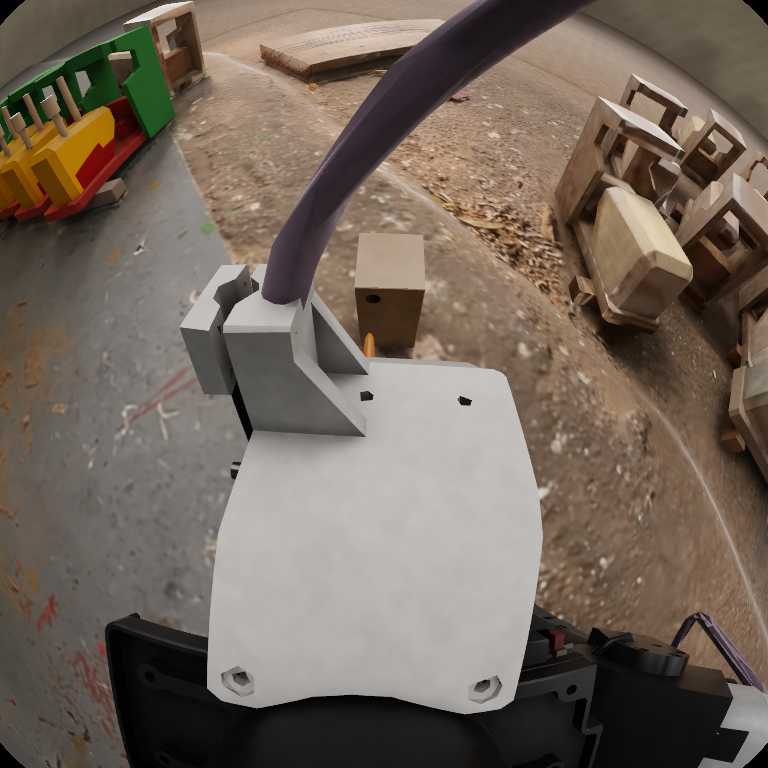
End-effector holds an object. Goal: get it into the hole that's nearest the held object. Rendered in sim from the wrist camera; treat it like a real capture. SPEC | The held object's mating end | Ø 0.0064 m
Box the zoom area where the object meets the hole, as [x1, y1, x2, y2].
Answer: [310, 270, 410, 370]
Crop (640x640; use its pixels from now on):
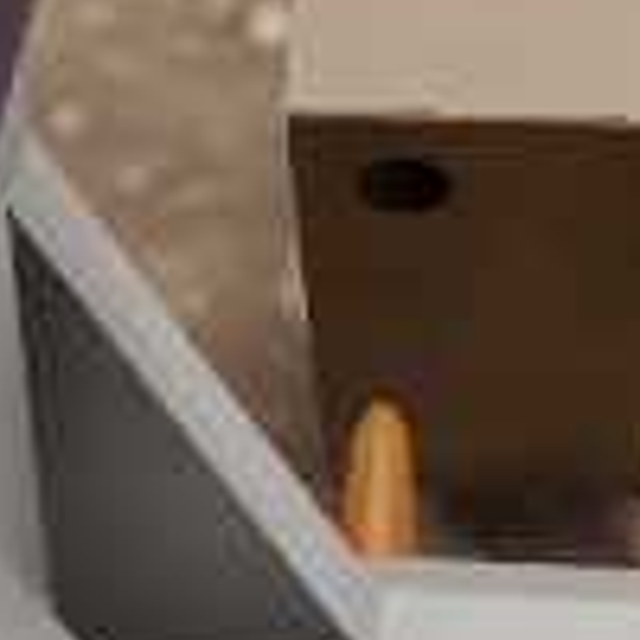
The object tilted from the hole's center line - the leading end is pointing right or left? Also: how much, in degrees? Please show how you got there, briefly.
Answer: Leading end at [382, 411]
10 mm back along its center line: [378, 512]
If it were straight, that would be at [377, 519]
The difference has a component of 1.0 px right
At about 12.3 px/mm, that's 1.0 / 12.3 = 0.1 mm
Its back end leans asin(0.1 / 10) = 1° that way, so its leading end points left
Answer: left, 1°
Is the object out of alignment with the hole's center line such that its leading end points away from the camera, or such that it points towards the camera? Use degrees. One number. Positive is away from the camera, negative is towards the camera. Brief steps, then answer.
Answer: If it were straight, the object would be seen about 62° from end-on
It's seen about 55° from end-on
Its back end leans 62 - 55 = 7° towards the camera, so its leading end points away from the camera
Answer: +7
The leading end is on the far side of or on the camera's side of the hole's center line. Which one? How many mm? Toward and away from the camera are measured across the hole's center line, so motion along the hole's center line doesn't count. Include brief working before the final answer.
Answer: Leading end at [382, 411], hole at [403, 186]
Gap along the axis ≈ 21.2 mm
Pushed straight in, it lands at [394, 199]
Its miss has a component of 13.1 px away from the camera
Scale that way ≈ 6.27 px/mm
Offset = 13.1 / 6.27 = 2.1 mm
Answer: far side, 2.1 mm
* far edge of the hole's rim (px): [402, 213]
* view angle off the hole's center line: 56°
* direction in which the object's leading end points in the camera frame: [0.01, -0.89, 0.46]
